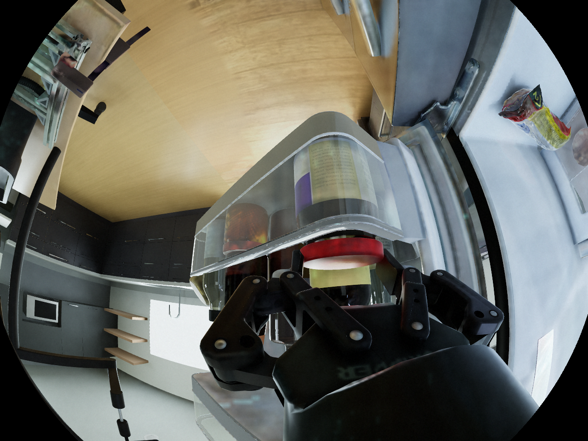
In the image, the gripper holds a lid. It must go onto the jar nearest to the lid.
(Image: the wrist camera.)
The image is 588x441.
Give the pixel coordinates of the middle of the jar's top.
(340, 246)
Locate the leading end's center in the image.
(341, 249)
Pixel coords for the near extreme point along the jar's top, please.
(339, 236)
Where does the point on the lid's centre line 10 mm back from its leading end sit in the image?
(342, 262)
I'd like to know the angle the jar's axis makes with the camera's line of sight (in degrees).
76
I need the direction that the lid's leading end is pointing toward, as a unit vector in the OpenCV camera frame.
[-0.01, -0.93, 0.37]
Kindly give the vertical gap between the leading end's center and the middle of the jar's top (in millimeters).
3.1
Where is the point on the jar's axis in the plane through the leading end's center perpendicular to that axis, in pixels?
(341, 250)
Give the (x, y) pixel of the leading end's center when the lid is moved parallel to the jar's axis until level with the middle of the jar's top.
(340, 245)
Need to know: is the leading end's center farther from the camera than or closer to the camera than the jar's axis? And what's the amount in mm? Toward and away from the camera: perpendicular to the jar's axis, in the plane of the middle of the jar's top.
Can't tell exactly from this view: probably between 8.0 mm closer and 6.0 mm farther. A closer look or another angle would help.
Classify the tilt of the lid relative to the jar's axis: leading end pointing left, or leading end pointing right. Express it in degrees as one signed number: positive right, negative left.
1
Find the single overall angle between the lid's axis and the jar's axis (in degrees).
1
